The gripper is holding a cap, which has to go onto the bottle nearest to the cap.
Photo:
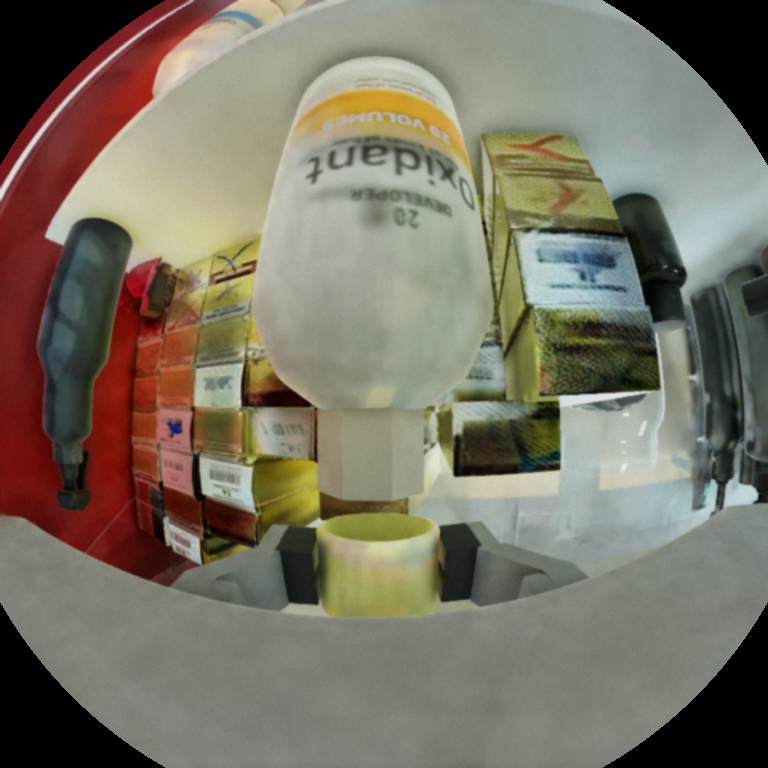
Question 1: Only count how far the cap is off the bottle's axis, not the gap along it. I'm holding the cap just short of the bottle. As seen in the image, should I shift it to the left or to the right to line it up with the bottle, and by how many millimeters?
To the left, 2 mm

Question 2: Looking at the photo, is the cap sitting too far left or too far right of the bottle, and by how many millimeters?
Too far right, 2 mm

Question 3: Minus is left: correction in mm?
-2 mm

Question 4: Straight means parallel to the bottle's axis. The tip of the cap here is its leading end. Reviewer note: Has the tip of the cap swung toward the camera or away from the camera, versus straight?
The tip has swung 4.6° away from the camera.

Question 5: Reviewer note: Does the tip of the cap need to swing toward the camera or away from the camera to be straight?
The tip needs to swing 4.6° toward the camera.
